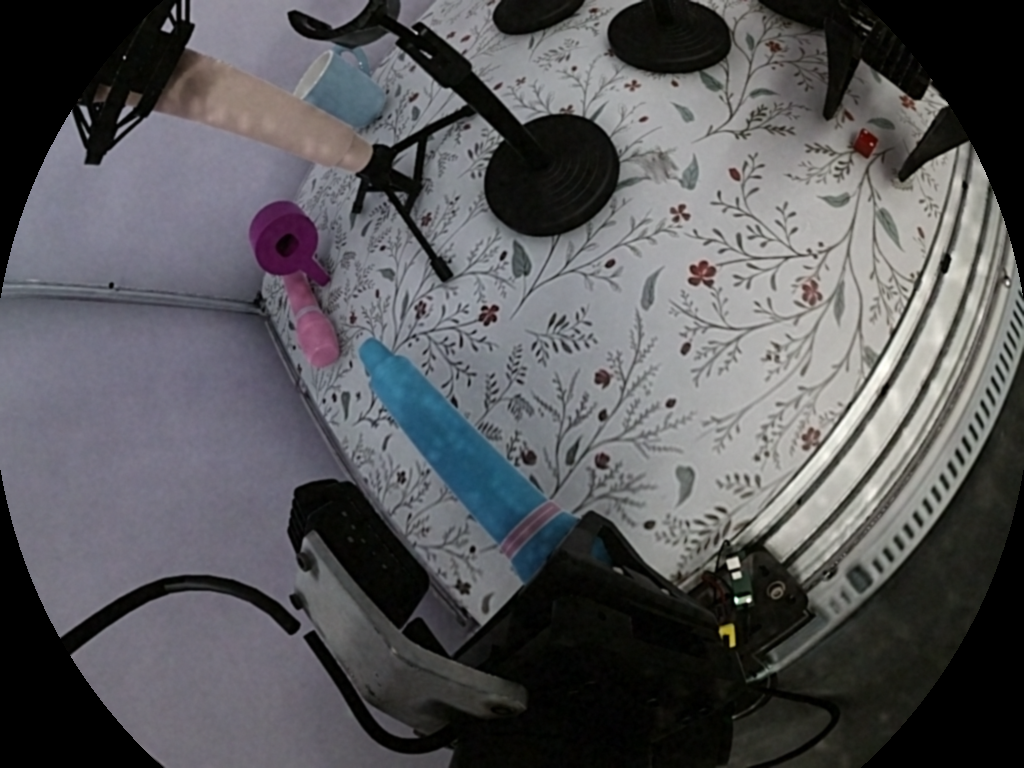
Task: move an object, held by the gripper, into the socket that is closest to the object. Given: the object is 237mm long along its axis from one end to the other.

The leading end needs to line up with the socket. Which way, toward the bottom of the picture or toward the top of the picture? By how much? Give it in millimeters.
Down, 4 mm
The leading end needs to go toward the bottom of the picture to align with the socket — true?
Yes
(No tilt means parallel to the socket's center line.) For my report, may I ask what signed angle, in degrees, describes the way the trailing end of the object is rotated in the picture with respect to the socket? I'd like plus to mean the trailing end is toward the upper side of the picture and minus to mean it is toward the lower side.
+7°
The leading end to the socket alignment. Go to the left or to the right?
Left
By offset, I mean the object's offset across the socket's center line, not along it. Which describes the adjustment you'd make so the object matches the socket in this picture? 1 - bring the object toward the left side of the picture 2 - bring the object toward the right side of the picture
1
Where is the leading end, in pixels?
(368, 346)
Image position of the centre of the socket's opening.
(287, 245)
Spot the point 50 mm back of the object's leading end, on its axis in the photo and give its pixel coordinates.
(401, 387)
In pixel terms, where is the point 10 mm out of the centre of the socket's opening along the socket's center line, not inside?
(289, 249)
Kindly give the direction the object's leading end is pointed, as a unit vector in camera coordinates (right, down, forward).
[-0.67, -0.58, 0.46]
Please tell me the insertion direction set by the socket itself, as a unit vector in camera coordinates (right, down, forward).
[-0.67, -0.65, 0.36]
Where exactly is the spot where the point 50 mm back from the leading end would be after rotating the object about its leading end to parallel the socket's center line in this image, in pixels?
(403, 392)
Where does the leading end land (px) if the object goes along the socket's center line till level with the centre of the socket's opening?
(292, 238)
